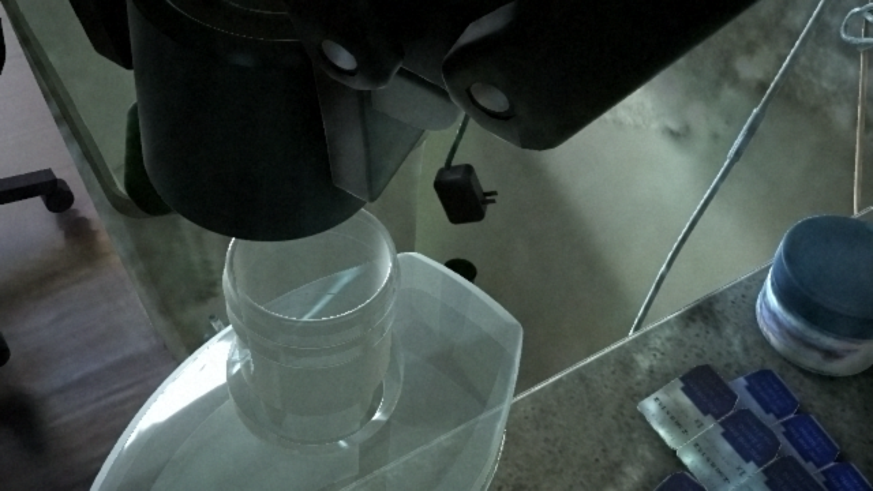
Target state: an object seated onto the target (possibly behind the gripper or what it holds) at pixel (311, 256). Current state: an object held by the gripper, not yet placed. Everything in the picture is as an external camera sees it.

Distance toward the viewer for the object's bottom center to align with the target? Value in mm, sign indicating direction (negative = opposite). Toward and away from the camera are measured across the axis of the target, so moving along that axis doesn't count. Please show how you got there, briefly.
Bottom at x=266, y=149, target at x=311, y=256
Gap along the axis ≈ 31.3 mm
Pushed straight on, it lands at x=277, y=265
Its miss has a component of 6.6 px toward the viewer
Scale that way ≈ 3.77 px/mm
Offset = 6.6 / 3.77 = 1.8 mm
Answer: -1.8
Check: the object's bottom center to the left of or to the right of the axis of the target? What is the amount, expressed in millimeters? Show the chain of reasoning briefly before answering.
Bottom at x=266, y=149, target at x=311, y=256
Gap along the axis ≈ 31.3 mm
Pushed straight on, it lands at x=277, y=265
Its miss has a component of 35.4 px to the left
Scale that way ≈ 5.03 px/mm
Offset = 35.4 / 5.03 = 7.0 mm
Answer: left, 7.0 mm
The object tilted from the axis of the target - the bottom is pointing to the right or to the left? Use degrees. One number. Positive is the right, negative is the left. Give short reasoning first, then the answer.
Bottom at x=266, y=149
30 mm back along its center line: x=270, y=15
If it were straight, that would be at x=253, y=3
The difference has a component of 16.7 px to the right
At about 6.71 px/mm, that's 16.7 / 6.71 = 2.5 mm
Its upper end leans asin(2.5 / 30) = 5° that way, so its bottom points to the left
Answer: -5
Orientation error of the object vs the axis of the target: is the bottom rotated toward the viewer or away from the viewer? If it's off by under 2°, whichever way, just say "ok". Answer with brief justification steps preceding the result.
If it were straight, the object would be seen about 47° from end-on
It's seen about 42° from end-on
Its upper end leans 47 - 42 = 5° toward the viewer, so its bottom points away from the viewer
Answer: away
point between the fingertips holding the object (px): x=270, y=88
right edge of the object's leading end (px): x=383, y=150
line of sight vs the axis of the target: 41°
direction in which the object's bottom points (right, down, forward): [-0.16, 0.60, 0.79]
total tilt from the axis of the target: 7°
